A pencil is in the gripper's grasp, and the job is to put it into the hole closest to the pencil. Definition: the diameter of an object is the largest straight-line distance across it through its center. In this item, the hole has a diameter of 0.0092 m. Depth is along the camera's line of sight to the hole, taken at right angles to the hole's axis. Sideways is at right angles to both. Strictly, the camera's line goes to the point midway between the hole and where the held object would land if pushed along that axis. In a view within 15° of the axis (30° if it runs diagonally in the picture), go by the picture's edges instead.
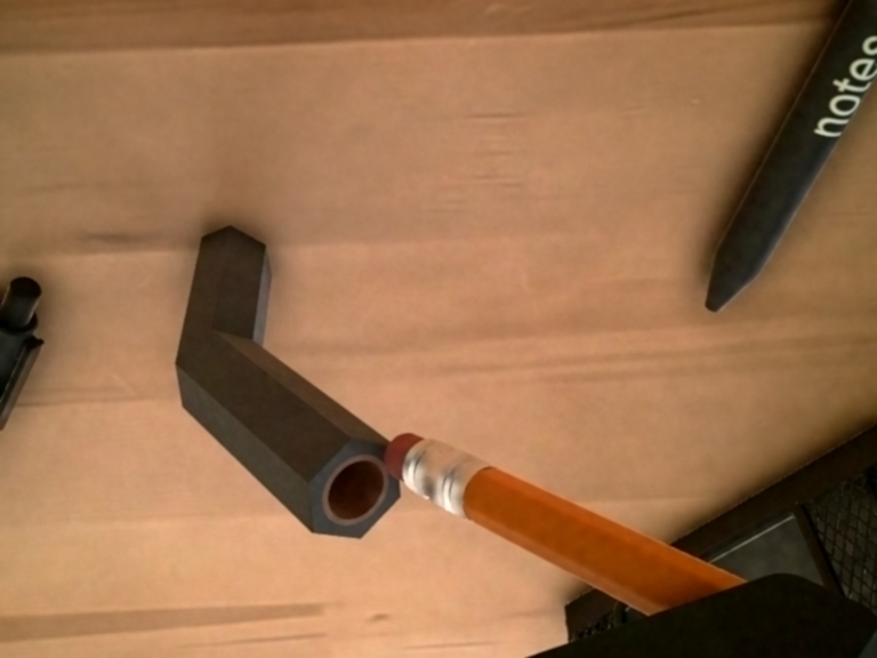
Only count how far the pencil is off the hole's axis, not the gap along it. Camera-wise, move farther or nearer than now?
Nearer

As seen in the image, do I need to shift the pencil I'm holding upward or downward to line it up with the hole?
downward

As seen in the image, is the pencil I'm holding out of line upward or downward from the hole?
upward

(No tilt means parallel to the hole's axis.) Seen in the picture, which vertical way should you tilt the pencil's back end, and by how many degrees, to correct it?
Down, 7°

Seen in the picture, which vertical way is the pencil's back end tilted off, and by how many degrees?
Up, 7°
